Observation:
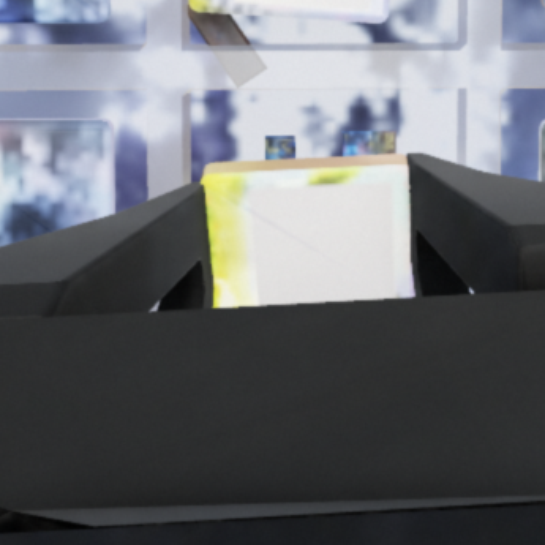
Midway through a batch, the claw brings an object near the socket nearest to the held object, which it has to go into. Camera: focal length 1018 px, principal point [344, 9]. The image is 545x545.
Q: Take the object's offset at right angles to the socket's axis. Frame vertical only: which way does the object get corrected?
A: Toward the top

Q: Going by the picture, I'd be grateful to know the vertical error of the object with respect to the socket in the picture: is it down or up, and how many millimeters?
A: Down, 4.0 mm

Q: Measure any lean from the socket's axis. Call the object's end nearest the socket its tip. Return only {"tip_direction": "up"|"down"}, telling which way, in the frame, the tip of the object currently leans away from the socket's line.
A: {"tip_direction": "up"}

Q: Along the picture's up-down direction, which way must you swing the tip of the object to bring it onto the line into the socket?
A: Downward

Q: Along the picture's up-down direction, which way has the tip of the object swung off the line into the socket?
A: Upward

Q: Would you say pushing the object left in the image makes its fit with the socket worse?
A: Yes

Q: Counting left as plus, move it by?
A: -2.4 mm

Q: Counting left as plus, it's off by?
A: 2.4 mm

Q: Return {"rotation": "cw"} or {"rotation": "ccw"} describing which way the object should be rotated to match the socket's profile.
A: {"rotation": "cw"}
